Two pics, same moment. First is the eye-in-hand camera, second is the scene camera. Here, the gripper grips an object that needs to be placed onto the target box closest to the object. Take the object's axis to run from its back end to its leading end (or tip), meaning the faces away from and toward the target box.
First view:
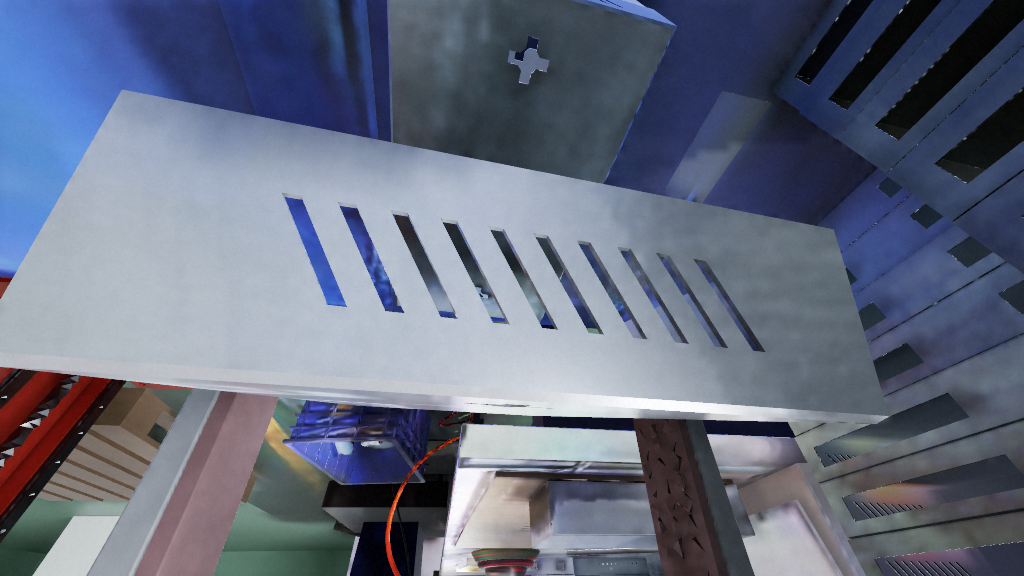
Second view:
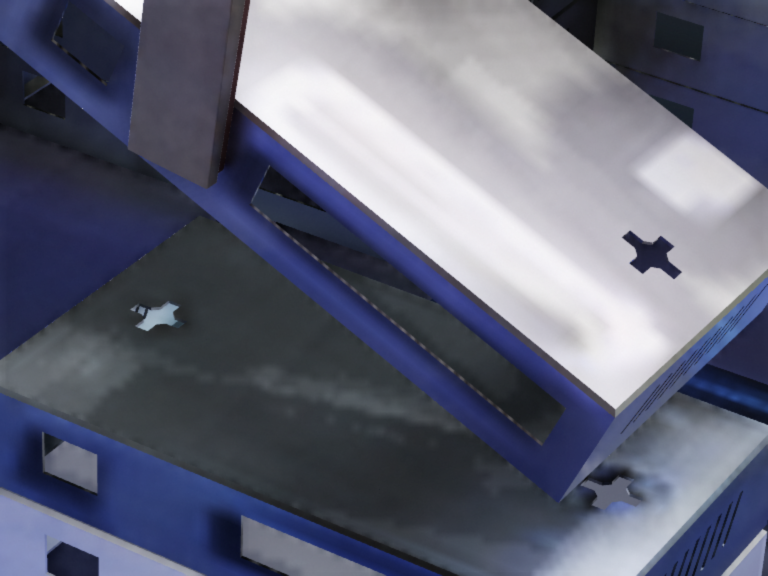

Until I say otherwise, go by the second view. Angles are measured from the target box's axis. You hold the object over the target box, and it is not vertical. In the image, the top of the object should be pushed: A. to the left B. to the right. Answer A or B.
A
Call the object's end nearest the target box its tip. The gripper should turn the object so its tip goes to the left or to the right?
So the tip goes to the right.
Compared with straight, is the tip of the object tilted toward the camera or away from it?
The tip is tilted 11.4° away from the camera.
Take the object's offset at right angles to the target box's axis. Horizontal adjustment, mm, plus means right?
2.6 mm
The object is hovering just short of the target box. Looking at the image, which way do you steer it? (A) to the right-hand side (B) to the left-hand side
A
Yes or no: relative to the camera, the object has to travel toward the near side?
No
